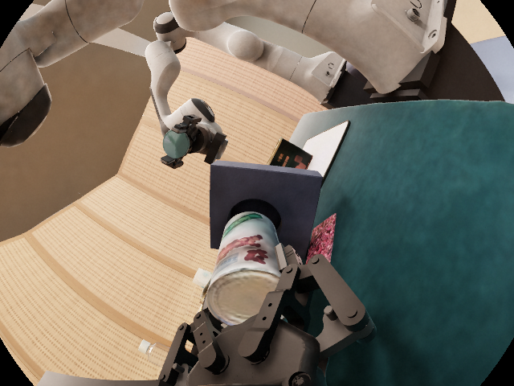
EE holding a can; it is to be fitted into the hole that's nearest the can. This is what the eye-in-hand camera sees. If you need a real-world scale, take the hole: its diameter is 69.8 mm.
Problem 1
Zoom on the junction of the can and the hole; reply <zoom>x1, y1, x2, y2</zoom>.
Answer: <zoom>160, 160, 340, 340</zoom>
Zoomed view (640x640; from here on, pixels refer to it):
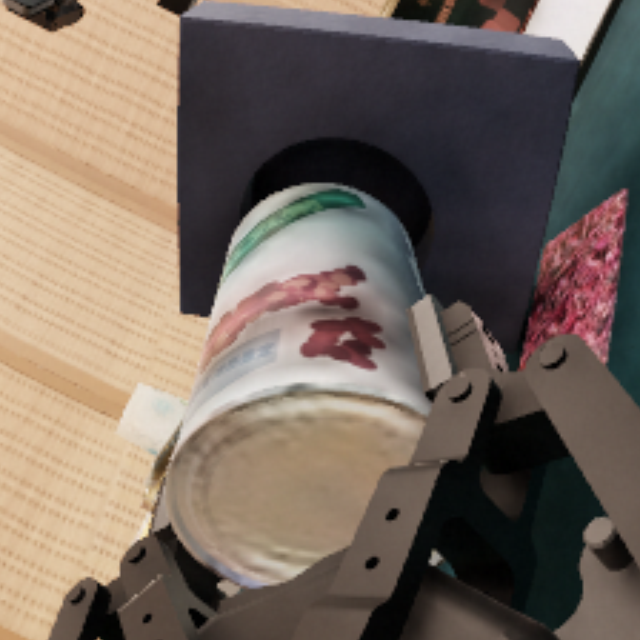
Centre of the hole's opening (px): (335, 229)
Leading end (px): (320, 271)
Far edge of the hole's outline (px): (318, 308)
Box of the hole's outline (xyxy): [239, 137, 433, 310]
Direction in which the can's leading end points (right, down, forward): [-0.03, -0.25, 0.97]
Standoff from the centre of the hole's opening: 12.9 mm
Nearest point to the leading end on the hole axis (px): (331, 247)
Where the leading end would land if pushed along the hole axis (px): (325, 252)
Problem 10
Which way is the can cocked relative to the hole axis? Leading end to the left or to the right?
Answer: Left
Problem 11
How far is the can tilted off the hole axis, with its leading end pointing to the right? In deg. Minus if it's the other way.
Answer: -6
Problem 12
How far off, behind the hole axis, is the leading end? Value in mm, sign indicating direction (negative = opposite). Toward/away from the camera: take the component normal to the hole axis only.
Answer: +10.3
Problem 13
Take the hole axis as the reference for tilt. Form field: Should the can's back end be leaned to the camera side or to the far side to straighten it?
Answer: The back end should be leaned 6° to the far side.
